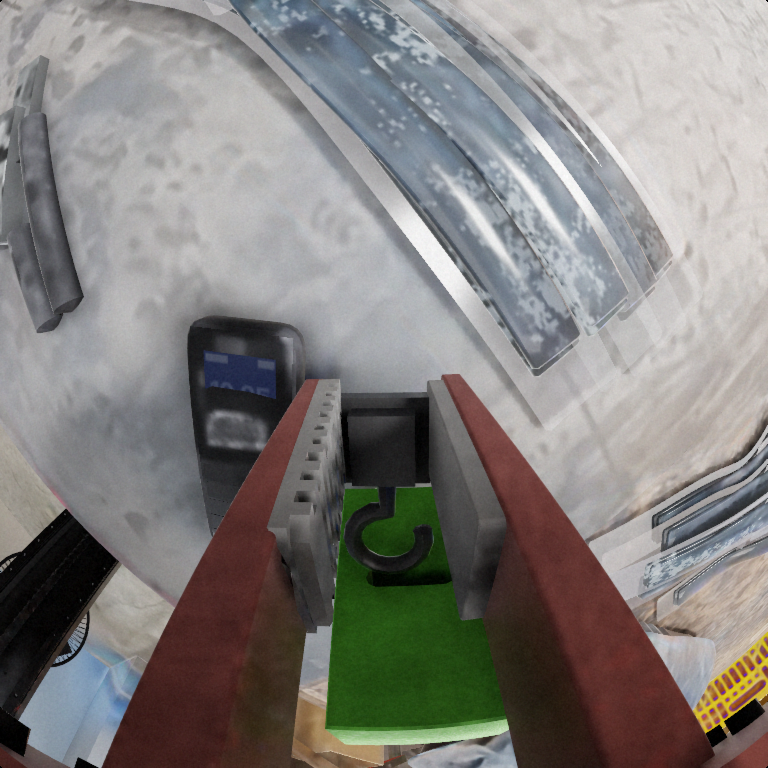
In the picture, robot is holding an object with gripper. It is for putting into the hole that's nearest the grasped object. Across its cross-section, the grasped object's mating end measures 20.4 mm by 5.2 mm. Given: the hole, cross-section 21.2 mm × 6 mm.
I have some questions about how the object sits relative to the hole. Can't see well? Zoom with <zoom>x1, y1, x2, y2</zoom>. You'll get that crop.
<zoom>240, 360, 550, 670</zoom>
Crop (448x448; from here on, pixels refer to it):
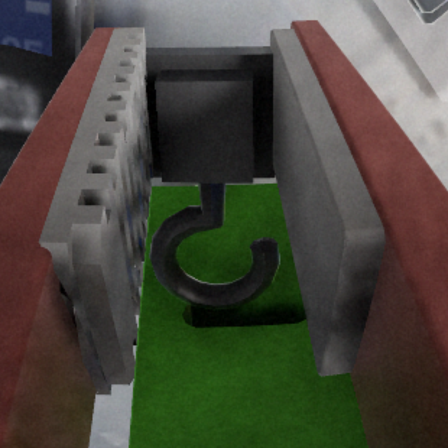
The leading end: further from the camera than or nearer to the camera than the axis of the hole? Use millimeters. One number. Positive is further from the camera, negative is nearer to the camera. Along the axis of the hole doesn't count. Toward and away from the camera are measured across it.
0
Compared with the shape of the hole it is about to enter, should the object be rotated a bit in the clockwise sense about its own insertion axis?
No
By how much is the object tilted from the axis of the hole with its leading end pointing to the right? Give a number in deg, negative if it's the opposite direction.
+1
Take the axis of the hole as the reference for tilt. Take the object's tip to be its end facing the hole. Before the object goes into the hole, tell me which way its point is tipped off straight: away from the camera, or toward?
Toward
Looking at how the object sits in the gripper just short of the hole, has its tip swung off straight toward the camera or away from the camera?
Its tip has swung 17° toward the camera.
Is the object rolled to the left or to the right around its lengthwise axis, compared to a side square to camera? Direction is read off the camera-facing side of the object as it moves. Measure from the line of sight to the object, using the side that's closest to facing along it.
Left
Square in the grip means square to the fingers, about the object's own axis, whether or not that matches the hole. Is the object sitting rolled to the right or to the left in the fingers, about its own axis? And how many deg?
Left, 6 deg
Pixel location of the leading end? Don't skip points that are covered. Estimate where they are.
(215, 306)
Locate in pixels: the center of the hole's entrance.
(246, 311)
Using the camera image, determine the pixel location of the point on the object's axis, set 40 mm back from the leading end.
(207, 76)
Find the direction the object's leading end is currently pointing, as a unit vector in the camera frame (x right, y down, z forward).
[0.03, 0.97, 0.23]
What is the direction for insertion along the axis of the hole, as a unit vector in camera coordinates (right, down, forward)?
[0.02, 0.87, 0.50]
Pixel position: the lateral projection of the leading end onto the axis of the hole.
(246, 305)
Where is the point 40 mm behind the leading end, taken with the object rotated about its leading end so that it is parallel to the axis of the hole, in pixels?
(211, 120)
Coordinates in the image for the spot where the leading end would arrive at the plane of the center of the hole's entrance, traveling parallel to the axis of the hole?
(216, 311)
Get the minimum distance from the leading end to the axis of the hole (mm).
5 mm
